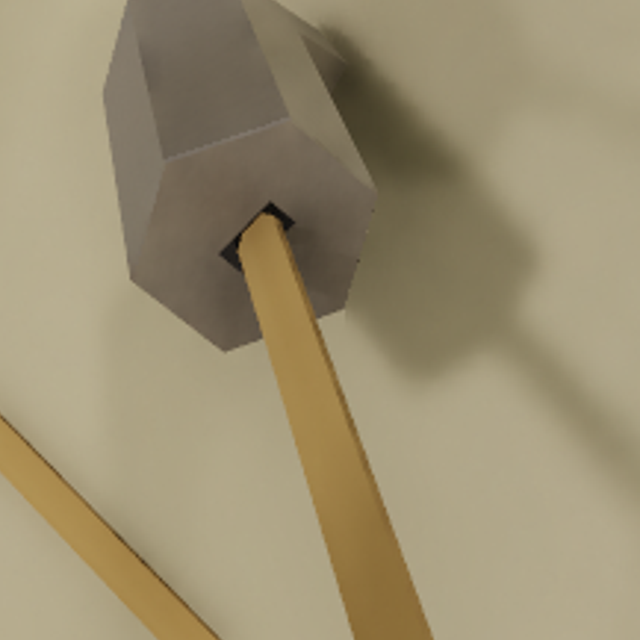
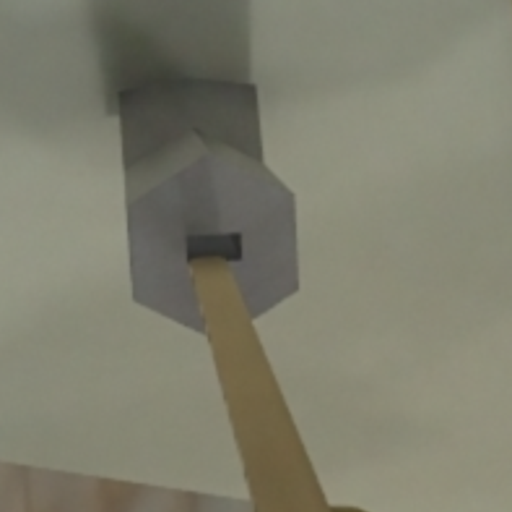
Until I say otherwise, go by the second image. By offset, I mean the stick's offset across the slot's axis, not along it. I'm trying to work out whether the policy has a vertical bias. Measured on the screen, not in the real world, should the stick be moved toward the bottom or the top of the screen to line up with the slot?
Top
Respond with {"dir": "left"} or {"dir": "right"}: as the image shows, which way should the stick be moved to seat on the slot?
{"dir": "right"}
